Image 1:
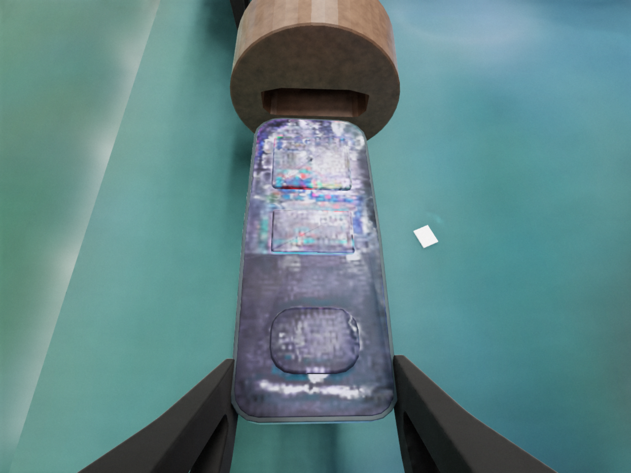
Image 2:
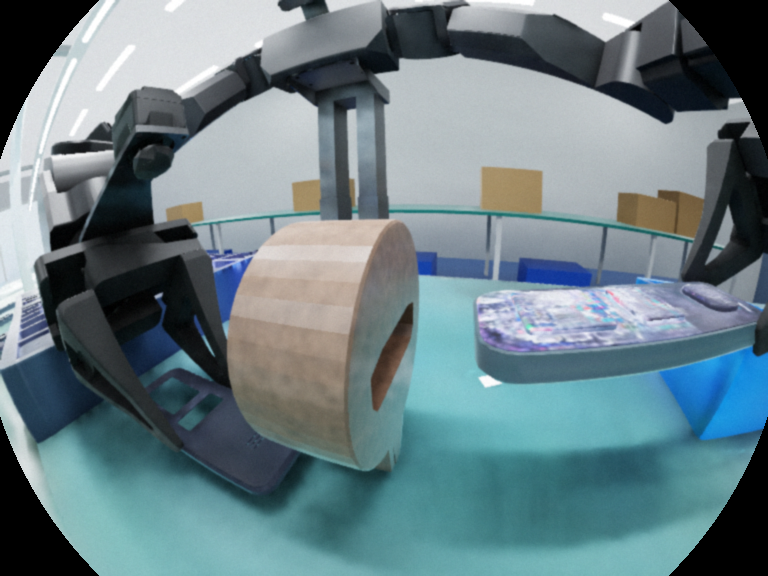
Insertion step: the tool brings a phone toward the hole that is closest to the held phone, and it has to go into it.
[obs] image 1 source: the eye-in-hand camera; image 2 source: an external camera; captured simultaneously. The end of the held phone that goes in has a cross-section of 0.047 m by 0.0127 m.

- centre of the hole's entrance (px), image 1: x=314, y=103
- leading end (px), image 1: x=310, y=125
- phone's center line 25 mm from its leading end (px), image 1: x=310, y=169
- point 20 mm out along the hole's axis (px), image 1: x=314, y=135
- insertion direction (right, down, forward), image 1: [0.01, -0.91, 0.42]
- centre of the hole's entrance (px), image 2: x=397, y=347
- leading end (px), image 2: x=474, y=328
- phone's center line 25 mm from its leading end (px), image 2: x=554, y=325
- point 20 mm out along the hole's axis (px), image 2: x=458, y=354
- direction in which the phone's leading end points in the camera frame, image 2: [-0.96, 0.04, 0.29]
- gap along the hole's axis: 24 mm
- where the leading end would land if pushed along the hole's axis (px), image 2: x=395, y=321
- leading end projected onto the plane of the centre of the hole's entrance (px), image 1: x=310, y=85
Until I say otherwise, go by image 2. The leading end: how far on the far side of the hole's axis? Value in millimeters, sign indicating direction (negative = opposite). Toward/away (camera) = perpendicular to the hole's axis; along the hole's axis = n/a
-7
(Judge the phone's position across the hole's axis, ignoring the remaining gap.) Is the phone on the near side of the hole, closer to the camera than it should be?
Yes
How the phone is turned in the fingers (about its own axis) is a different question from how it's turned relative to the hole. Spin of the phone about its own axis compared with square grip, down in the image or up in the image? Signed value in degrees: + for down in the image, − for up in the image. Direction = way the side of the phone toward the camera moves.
-5
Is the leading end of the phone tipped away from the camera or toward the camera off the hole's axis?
away
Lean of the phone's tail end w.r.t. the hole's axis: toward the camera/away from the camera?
toward
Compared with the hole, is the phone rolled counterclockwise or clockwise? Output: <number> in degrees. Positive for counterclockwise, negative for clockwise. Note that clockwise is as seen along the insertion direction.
-2
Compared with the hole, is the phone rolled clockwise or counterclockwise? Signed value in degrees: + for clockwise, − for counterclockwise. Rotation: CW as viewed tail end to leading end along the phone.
2
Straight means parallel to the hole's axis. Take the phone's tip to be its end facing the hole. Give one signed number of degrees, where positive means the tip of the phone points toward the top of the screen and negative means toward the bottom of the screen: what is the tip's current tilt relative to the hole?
-6
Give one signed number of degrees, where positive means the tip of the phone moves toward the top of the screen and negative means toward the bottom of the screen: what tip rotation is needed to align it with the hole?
6
